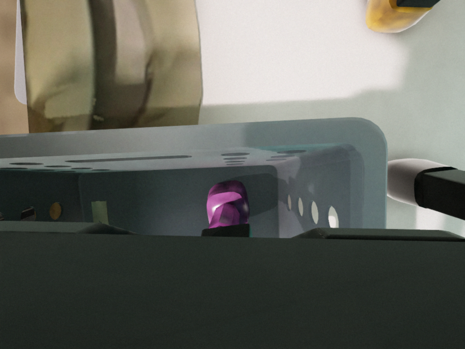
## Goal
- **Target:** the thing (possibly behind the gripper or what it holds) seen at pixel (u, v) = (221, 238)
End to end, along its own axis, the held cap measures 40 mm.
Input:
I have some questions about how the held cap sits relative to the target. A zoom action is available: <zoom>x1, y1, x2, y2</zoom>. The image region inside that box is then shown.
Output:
<zoom>160, 190, 260, 290</zoom>
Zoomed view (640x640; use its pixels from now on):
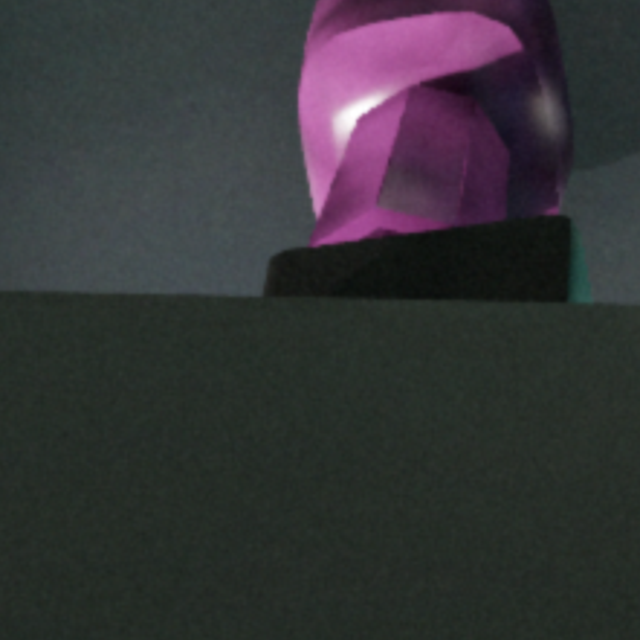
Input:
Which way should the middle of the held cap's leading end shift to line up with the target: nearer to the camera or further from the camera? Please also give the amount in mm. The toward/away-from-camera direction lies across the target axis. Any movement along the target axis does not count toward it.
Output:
further, 2.4 mm
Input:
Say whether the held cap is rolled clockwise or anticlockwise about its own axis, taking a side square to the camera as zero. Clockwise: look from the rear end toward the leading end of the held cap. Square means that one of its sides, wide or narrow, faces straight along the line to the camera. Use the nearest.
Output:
anticlockwise
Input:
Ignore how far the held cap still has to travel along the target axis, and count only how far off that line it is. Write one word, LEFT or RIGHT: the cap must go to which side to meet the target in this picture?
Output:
LEFT
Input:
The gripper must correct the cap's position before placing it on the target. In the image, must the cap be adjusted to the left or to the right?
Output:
To the left
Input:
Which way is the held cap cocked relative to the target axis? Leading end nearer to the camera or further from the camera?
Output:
nearer
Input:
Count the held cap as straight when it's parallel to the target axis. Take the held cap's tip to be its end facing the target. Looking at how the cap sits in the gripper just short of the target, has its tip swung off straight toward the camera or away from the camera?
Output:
Its tip has swung 9° toward the camera.
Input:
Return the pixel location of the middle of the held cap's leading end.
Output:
[445, 372]
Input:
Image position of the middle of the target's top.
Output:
[394, 310]
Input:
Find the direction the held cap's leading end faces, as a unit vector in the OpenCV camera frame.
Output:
[0.05, -0.30, 0.95]
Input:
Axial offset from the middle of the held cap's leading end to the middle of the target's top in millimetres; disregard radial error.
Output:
15.5 mm
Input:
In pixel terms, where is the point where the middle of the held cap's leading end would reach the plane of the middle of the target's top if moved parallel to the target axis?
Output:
[456, 288]
